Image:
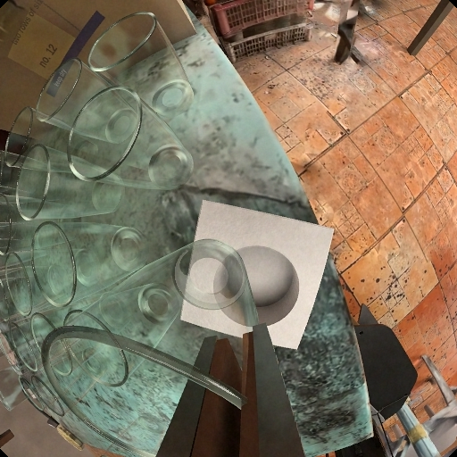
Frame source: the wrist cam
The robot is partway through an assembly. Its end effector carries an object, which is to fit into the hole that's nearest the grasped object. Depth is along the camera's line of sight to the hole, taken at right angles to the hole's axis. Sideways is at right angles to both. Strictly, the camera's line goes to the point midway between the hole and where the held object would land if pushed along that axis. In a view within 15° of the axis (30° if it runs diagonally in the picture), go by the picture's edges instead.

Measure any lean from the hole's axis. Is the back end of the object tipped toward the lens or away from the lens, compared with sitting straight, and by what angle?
Away from the lens, 5°
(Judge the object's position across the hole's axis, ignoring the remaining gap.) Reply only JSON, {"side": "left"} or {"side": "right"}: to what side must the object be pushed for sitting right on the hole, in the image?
{"side": "right"}
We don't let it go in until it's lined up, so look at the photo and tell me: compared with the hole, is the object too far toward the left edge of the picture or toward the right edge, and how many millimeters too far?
Toward the left edge, 31.3 mm
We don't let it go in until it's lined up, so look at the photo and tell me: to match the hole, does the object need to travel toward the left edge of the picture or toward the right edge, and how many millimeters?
Toward the right edge, 31.3 mm
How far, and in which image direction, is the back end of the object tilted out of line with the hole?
8° to the right
